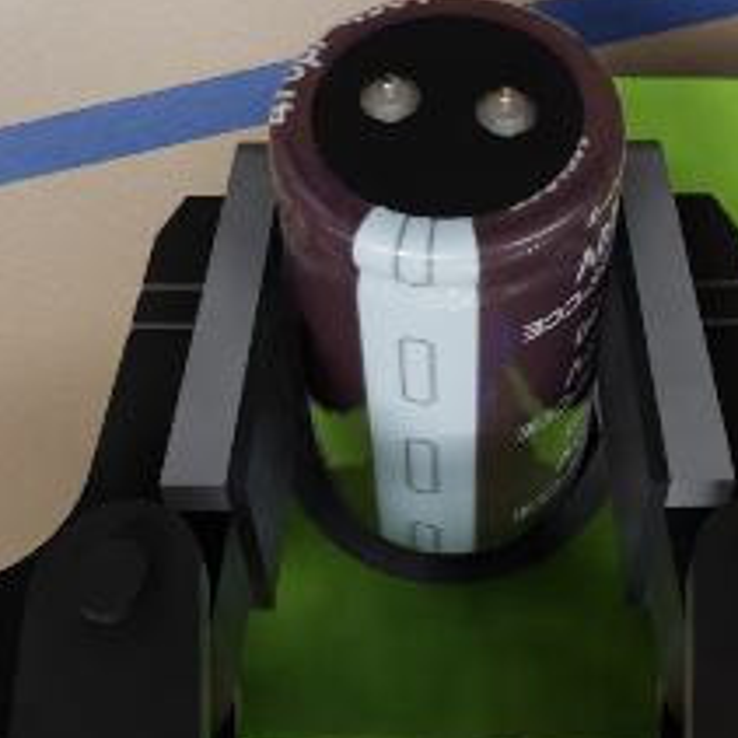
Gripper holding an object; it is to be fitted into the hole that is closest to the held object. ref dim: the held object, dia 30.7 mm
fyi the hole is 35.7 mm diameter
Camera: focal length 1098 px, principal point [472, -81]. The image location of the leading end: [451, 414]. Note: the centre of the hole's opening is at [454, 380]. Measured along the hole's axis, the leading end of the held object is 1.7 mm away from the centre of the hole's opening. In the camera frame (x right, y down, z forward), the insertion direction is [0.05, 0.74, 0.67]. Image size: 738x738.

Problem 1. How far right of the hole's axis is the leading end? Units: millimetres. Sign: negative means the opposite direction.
-0.8
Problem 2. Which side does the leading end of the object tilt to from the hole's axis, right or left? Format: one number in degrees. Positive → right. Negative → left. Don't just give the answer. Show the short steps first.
Leading end at [451, 414]
50 mm back along its center line: [447, 108]
If it were straight, that would be at [414, 146]
The difference has a component of 38.1 px right
At about 11.9 px/mm, that's 38.1 / 11.9 = 3.2 mm
Its rear end leans asin(3.2 / 50) = 4° that way, so its leading end points left
=> -4
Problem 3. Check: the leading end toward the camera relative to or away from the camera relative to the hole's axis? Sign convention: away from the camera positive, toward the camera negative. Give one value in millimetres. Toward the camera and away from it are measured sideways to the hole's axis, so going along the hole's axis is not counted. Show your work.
Leading end at [451, 414], hole at [454, 380]
Gap along the axis ≈ 1.7 mm
Pushed straight in, it lands at [452, 421]
Its miss has a component of 39.5 px toward the camera
Scale that way ≈ 8.54 px/mm
Offset = 39.5 / 8.54 = 4.6 mm
=> -4.6
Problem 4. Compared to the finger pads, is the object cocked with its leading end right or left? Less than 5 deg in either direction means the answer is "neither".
neither
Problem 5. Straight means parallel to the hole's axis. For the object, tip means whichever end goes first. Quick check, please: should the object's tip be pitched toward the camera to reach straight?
No
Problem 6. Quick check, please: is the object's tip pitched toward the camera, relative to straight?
Yes
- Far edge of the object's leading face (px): [435, 297]
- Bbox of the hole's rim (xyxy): [303, 245, 607, 547]
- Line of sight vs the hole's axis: 26 deg
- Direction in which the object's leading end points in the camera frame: [-0.01, 0.80, 0.60]
